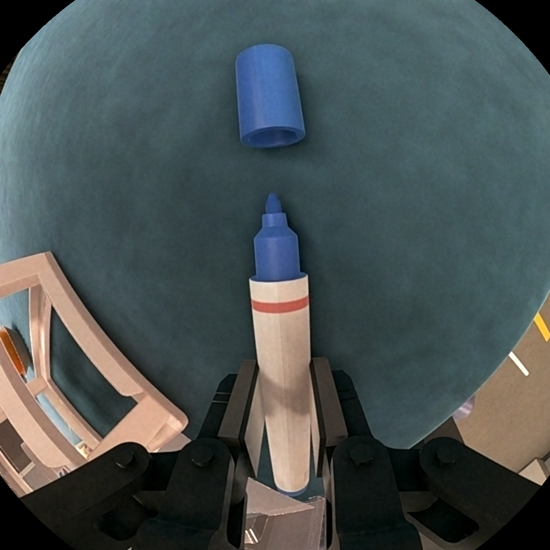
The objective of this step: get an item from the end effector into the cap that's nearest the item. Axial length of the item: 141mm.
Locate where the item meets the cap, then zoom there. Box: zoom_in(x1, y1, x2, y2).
zoom_in(160, 120, 350, 310)
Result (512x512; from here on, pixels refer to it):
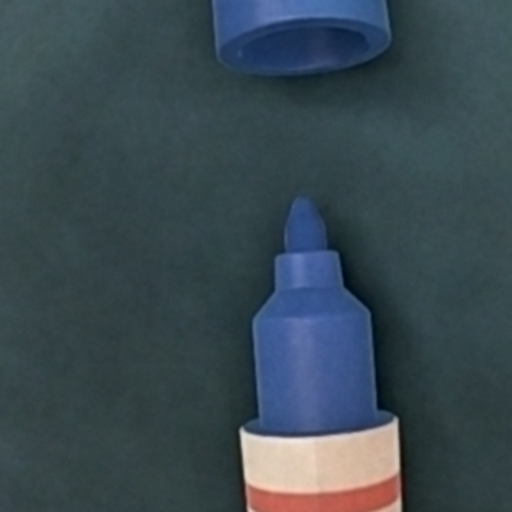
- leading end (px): (302, 197)
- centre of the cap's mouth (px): (304, 50)
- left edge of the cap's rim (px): (240, 57)
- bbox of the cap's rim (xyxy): [240, 27, 367, 70]
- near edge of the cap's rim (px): (302, 28)
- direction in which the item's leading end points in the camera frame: [-0.07, -0.98, -0.16]
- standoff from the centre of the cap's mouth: 16 mm
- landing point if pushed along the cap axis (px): (288, 62)
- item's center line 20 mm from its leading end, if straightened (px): (319, 370)
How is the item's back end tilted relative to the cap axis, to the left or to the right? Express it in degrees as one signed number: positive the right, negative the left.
-1
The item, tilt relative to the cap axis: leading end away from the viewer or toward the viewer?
away
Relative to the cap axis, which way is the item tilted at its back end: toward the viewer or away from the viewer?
toward
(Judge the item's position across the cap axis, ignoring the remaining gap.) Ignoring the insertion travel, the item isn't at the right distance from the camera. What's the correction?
Bring it closer to the camera.
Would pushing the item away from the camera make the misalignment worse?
Yes
